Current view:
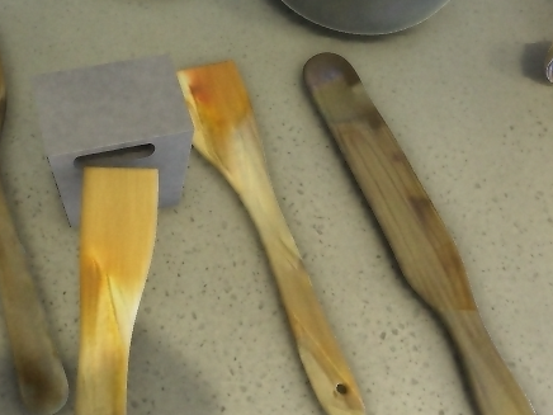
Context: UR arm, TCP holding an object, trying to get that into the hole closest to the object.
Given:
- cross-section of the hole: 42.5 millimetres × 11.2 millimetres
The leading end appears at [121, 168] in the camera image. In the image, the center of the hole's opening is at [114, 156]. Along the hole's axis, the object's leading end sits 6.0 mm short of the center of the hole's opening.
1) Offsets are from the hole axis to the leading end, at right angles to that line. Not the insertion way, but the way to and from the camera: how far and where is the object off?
3 mm too far from the camera
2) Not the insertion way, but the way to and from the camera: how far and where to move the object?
3 mm closer to the camera
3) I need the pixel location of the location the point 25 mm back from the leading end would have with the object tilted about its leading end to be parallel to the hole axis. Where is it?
[132, 211]
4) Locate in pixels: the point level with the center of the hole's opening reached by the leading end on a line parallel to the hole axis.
[118, 158]
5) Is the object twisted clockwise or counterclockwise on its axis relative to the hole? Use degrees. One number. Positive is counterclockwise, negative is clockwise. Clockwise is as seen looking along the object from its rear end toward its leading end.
-1
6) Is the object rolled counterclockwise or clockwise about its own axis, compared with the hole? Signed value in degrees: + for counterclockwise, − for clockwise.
-1
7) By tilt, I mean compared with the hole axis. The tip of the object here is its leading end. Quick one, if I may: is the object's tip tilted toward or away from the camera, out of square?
Away
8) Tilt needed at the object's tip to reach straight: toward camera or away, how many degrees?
Toward, 3°
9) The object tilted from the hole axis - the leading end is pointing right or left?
right
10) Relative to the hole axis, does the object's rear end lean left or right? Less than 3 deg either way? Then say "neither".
left
